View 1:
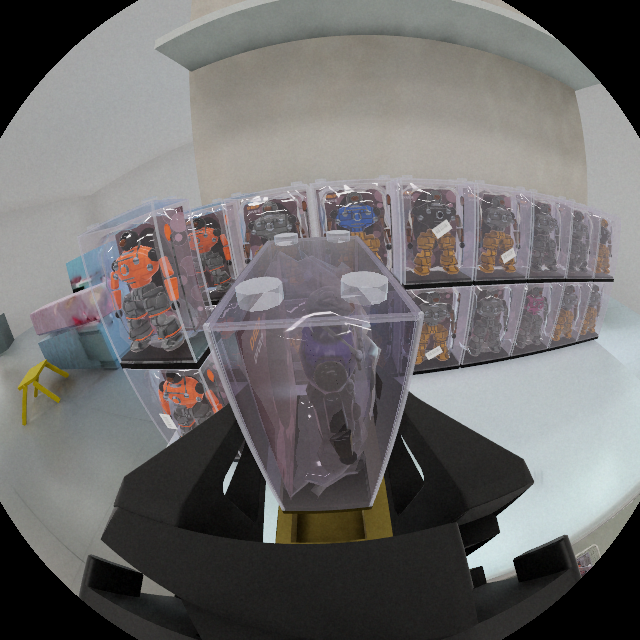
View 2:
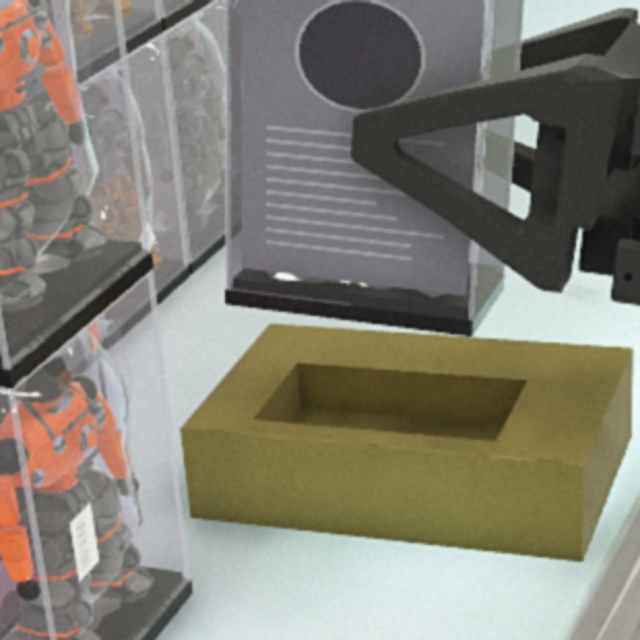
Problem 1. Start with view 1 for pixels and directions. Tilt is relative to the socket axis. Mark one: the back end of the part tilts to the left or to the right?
right

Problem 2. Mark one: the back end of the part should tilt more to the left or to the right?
left

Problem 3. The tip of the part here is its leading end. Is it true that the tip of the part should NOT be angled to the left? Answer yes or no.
yes

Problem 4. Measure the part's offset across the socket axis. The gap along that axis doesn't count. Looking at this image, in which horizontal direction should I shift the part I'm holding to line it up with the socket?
To the left.

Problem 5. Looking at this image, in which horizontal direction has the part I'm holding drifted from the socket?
To the right.

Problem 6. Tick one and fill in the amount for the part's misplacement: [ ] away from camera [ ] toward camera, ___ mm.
Away from camera, 7.3 mm

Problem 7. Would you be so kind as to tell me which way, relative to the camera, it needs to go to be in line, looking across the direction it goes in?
Toward the camera

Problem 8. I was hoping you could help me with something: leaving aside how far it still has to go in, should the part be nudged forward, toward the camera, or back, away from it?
forward

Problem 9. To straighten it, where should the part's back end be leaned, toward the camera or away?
It should be leaned away from the camera.
